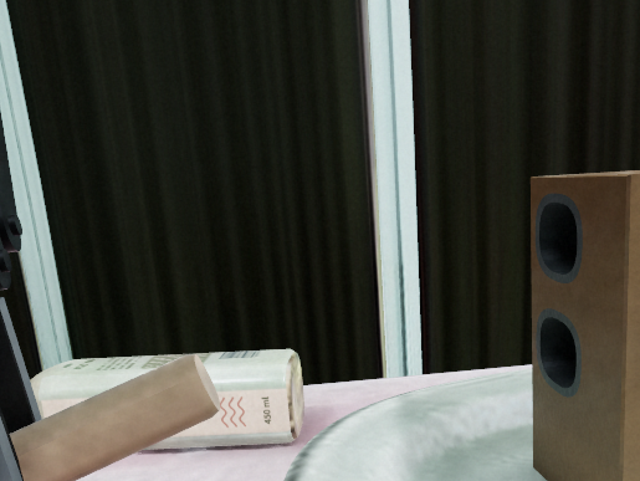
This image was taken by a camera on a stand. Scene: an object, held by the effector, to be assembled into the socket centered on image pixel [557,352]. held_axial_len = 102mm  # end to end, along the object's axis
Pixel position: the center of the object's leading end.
(207, 381)
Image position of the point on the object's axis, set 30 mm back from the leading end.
(75, 442)
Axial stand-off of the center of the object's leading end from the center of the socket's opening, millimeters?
86.9 mm
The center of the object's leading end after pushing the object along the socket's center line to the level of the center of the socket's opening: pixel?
(574, 339)
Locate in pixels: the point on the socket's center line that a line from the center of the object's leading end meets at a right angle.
(211, 392)
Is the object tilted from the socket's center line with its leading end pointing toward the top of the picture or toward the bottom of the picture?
up
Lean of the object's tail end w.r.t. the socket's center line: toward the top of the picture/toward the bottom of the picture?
down
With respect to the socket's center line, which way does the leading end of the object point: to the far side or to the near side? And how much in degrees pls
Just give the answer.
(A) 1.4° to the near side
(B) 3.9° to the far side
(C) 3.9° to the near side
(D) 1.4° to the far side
C
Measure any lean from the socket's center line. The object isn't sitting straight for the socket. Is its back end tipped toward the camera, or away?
Away
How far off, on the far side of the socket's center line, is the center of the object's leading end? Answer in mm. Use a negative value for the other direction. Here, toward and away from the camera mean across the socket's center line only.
-11.1
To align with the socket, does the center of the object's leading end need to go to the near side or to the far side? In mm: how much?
far side, 11.1 mm
